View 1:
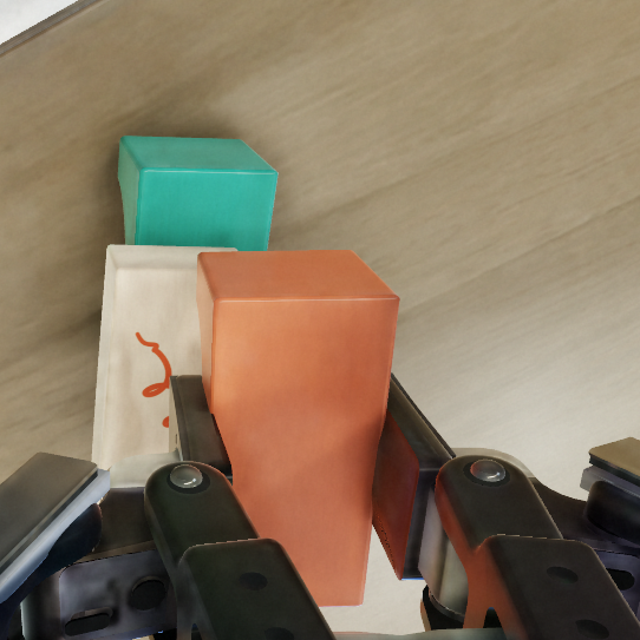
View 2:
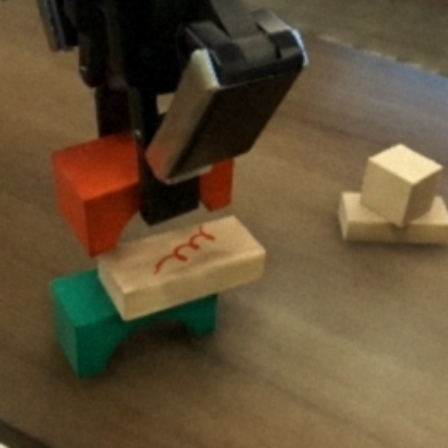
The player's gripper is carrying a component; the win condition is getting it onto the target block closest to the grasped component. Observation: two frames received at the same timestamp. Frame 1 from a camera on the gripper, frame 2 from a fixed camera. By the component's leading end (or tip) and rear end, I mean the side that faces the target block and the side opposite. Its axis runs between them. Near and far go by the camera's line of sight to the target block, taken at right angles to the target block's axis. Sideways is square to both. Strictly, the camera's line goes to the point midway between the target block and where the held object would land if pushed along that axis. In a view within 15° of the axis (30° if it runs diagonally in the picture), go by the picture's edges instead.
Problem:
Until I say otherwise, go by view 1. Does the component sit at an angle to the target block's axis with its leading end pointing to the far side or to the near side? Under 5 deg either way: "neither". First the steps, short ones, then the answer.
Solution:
Leading end at (266, 395)
20 mm back along its center line: (285, 439)
If it were straight, that would be at (298, 448)
The difference has a component of 12.9 px to the near side
At about 4.4 px/mm, that's 12.9 / 4.4 = 2.9 mm
Its rear end leans asin(2.9 / 20) = 8° that way, so its leading end points to the far side
Answer: Far side
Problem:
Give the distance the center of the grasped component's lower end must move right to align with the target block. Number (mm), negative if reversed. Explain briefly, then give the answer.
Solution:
Leading end at (266, 395), target block at (171, 401)
Gap along the axis ≈ 12.9 mm
Pushed straight on, it lands at (249, 366)
Its miss has a component of 85.6 px right
Scale that way ≈ 4.68 px/mm
Offset = 85.6 / 4.68 = 18.3 mm
Answer: -18.3
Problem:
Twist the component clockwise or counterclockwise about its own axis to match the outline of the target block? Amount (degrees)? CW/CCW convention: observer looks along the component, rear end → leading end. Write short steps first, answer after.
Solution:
Across its leading end, its midline runs from (193, 396) to (340, 394)
Matched to the target block, that would run from (193, 391) to (339, 399)
So it's rolled about 4° counterclockwise
Answer: Clockwise, 4 deg
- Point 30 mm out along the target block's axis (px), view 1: (203, 481)
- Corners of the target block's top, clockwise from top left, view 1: (115, 267), (257, 270), (218, 514), (95, 517)
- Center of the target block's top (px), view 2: (184, 250)
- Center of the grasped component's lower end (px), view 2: (148, 207)
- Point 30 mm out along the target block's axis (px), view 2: (186, 188)
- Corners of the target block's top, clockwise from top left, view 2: (95, 248), (234, 214), (267, 251), (123, 293)
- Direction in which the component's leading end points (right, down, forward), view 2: [-0.17, 0.74, 0.65]
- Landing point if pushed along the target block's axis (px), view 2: (147, 233)
